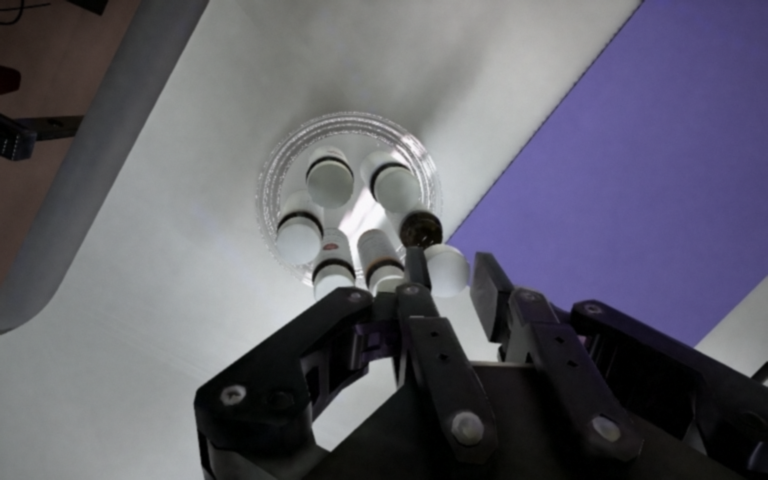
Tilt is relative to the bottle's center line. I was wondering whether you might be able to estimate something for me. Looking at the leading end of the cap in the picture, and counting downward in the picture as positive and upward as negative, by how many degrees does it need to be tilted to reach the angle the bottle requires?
-6°

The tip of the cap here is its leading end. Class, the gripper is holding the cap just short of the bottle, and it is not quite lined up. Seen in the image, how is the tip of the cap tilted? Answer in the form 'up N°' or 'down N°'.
down 6°

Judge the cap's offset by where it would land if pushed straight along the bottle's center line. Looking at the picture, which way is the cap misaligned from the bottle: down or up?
Down

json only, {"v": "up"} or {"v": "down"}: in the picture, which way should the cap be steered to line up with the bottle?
{"v": "up"}
